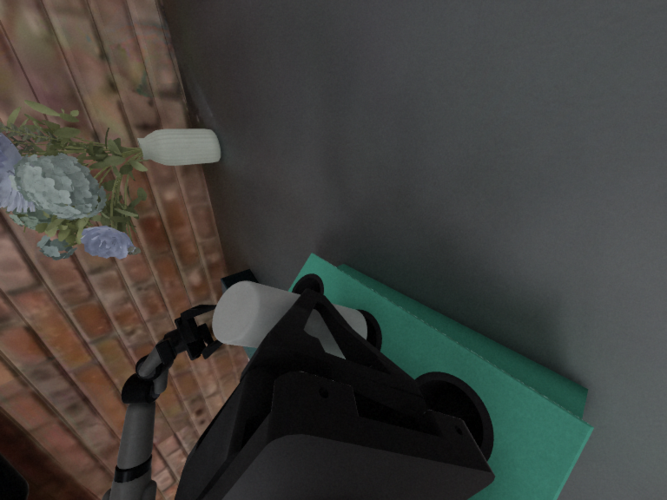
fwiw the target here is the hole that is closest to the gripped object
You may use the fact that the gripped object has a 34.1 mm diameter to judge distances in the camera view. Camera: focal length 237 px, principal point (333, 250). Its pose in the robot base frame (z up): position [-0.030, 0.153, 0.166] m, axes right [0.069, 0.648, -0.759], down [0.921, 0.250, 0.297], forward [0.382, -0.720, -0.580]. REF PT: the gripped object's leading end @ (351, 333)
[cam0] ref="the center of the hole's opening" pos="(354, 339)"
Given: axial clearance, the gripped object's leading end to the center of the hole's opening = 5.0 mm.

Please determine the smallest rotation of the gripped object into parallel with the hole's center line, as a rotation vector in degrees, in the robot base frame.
[-10, -8, -9]
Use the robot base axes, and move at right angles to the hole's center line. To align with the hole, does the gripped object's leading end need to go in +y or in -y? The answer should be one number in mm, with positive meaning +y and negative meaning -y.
1
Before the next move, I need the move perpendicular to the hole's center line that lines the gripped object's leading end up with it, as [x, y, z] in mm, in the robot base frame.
[2.0, 1.4, 1.8]
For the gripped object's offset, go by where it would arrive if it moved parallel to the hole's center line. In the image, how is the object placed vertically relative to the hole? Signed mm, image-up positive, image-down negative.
+3 mm
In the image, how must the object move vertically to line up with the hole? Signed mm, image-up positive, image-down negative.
-3 mm
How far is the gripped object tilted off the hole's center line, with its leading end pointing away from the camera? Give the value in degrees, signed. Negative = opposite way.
-15.4
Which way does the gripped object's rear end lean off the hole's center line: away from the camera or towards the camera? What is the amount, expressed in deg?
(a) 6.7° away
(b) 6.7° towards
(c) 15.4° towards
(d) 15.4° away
d
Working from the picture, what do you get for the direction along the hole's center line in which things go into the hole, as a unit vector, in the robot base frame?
[0.68, 0.00, -0.73]
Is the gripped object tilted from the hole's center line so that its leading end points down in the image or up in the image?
up
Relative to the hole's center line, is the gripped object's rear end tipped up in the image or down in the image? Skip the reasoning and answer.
down
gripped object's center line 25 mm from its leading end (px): (323, 327)
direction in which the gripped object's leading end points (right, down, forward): [0.80, 0.33, 0.51]
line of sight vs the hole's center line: 33.5°
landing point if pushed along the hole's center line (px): (355, 334)
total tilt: 15.9°
